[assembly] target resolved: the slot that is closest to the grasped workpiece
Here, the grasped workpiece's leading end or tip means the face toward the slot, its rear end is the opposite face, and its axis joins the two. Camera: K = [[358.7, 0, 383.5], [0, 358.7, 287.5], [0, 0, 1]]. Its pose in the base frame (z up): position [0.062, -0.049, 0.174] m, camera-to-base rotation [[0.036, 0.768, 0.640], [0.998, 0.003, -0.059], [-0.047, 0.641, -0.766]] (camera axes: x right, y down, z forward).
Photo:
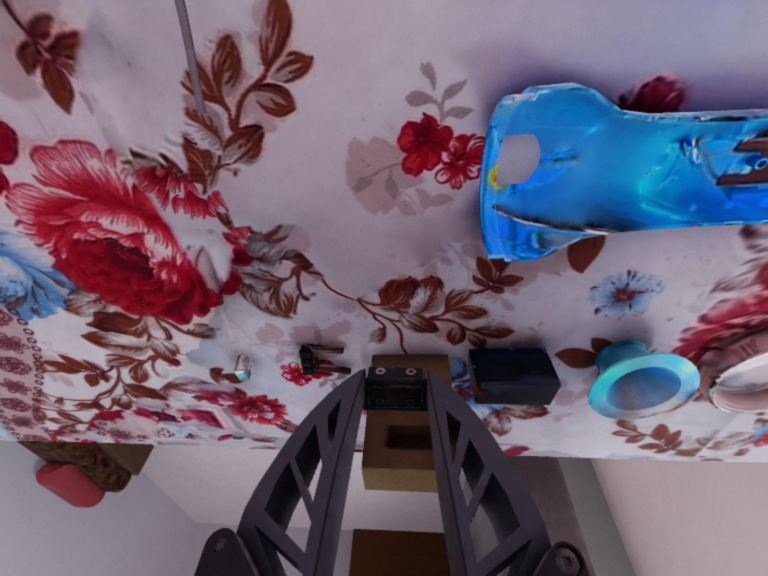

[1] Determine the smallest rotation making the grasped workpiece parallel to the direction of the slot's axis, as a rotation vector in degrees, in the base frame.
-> [0, 15, 0]
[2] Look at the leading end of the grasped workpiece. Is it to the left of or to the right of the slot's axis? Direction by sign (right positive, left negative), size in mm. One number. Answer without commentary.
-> -7
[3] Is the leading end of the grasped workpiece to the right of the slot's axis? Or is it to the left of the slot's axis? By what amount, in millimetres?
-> Left, 7 mm
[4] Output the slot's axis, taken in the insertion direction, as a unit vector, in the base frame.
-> [1.00, 0.00, 0.00]
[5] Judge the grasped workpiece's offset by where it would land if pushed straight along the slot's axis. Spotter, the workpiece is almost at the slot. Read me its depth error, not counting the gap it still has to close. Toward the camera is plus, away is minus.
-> +4 mm
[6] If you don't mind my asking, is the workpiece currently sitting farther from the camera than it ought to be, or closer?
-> closer
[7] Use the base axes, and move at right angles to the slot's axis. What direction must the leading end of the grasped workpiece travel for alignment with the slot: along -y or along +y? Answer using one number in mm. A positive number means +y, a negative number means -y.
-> +7
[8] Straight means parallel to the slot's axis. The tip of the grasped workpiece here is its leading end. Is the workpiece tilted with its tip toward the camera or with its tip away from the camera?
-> It's tilted 15° with its tip toward the camera.
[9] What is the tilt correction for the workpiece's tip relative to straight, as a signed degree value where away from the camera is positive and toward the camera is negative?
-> +15°
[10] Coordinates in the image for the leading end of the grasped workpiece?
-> [395, 402]
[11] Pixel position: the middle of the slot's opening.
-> [411, 437]
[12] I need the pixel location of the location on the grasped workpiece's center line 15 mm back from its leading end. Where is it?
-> [395, 373]
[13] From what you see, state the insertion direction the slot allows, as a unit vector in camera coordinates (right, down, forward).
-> [0.04, 0.77, 0.64]
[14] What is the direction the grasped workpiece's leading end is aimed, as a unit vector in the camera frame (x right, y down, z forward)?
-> [0.02, 0.91, 0.42]
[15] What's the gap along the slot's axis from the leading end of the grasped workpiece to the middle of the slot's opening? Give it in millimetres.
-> 36 mm
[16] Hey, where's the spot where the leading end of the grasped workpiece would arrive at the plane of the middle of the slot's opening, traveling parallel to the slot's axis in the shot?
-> [396, 445]
